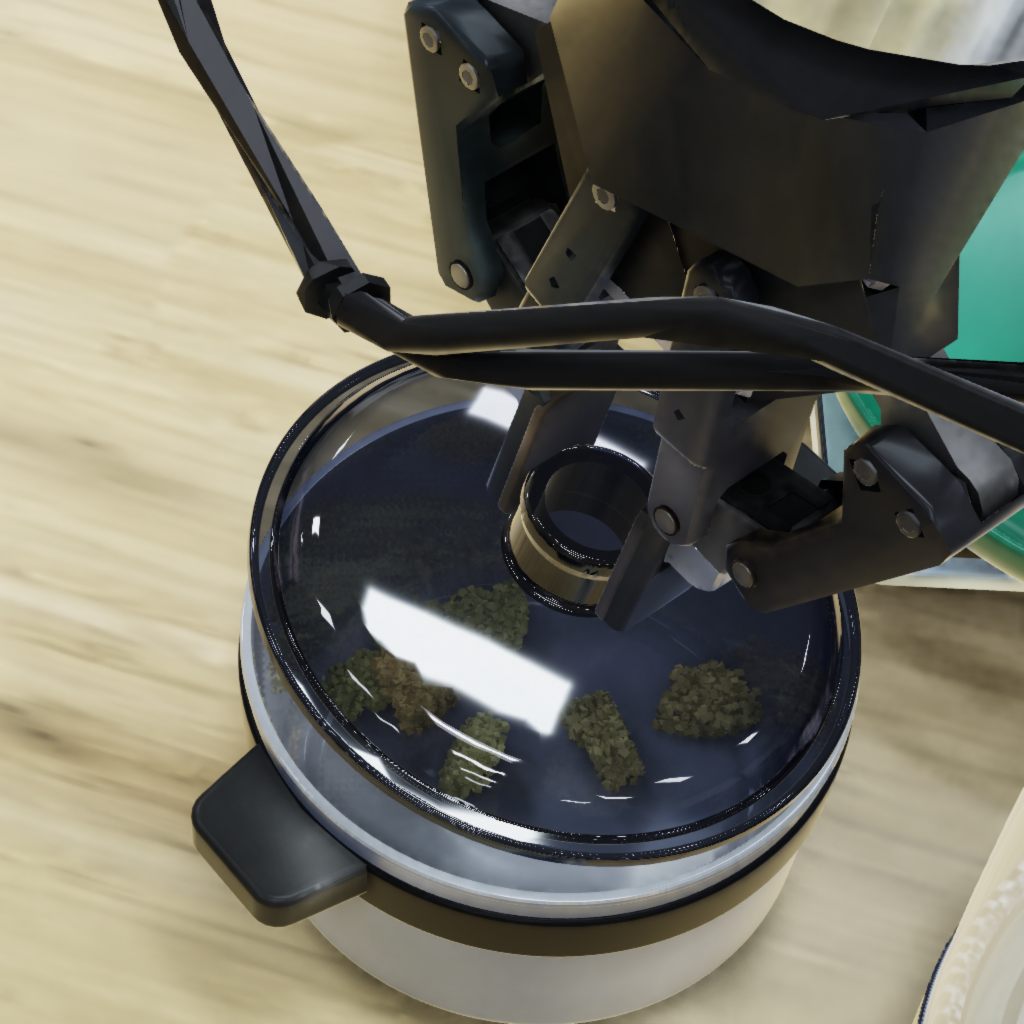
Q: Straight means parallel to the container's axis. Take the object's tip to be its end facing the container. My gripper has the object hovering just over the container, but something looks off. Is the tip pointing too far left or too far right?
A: Too far left.

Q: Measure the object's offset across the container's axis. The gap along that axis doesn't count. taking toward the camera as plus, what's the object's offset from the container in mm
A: -0.8 mm

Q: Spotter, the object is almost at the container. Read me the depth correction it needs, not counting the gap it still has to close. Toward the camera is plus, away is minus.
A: +0.8 mm
